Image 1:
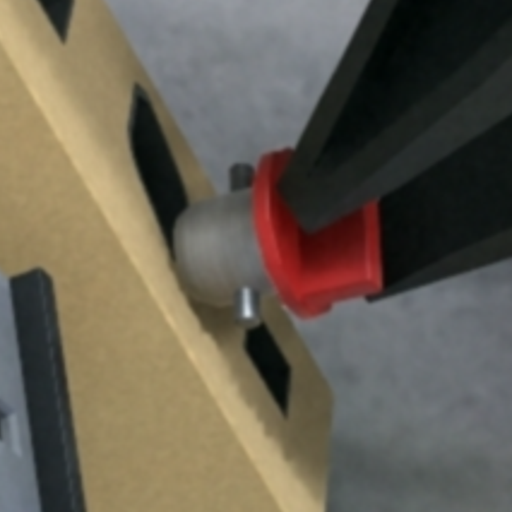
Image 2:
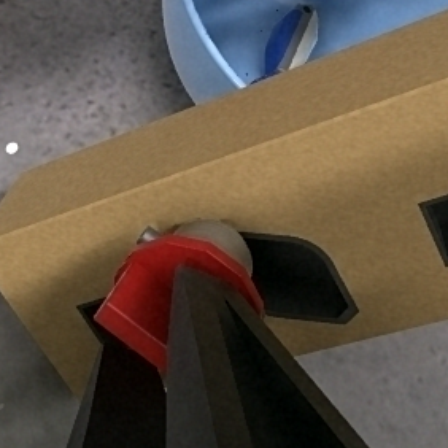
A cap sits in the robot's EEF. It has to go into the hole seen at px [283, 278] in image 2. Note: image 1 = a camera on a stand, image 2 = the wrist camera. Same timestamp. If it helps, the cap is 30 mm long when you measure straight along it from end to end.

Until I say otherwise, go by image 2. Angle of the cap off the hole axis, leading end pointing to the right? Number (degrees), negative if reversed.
9

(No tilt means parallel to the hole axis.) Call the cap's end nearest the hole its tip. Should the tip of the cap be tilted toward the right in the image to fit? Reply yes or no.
no

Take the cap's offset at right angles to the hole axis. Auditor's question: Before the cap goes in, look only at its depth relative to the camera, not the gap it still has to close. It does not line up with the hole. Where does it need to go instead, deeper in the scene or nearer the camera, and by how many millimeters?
Deeper in the scene, 6 mm

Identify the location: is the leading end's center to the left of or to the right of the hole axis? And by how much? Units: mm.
14 mm left

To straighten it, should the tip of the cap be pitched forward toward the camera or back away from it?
The tip should be pitched forward toward the camera.
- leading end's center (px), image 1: [191, 257]
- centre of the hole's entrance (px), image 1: [159, 175]
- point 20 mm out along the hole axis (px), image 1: [273, 128]
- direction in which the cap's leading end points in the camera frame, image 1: [-0.92, 0.22, 0.33]
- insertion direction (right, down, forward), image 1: [-0.90, 0.37, 0.24]
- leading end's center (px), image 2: [213, 250]
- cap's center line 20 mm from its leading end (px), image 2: [181, 315]
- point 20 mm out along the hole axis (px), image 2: [278, 356]
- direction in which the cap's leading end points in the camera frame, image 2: [0.29, -0.32, 0.90]
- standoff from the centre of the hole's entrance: 2 mm
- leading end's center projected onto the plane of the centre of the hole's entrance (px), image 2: [215, 244]
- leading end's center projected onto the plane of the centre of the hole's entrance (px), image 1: [181, 261]

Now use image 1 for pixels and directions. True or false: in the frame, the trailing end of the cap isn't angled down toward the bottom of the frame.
False
